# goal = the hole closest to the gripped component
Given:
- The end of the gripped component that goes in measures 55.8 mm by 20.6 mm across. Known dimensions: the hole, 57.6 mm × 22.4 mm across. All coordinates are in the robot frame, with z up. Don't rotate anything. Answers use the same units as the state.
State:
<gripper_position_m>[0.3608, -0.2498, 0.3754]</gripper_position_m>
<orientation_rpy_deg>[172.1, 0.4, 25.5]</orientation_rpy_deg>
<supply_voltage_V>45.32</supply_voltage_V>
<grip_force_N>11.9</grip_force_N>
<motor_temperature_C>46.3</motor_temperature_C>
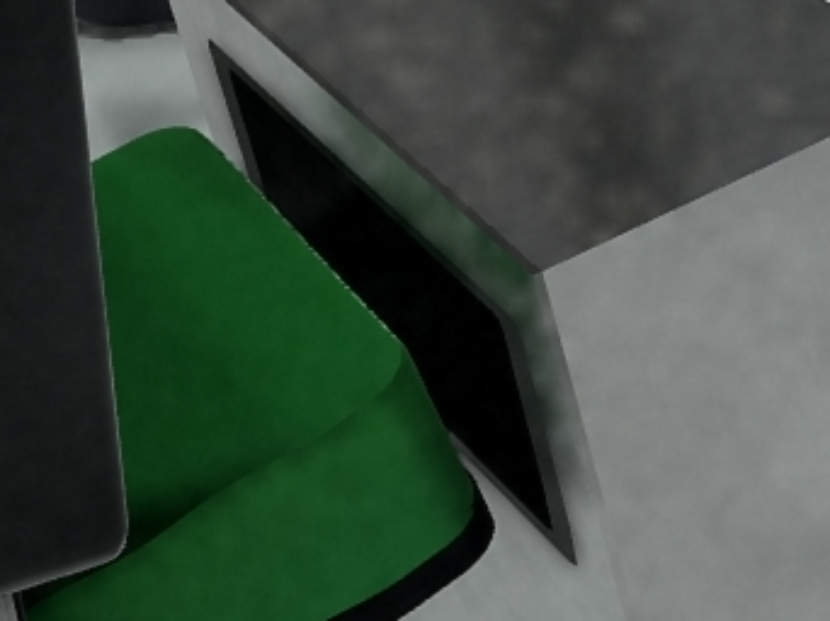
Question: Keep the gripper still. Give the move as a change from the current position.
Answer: [0.0000, 0.0000, 0.0000]
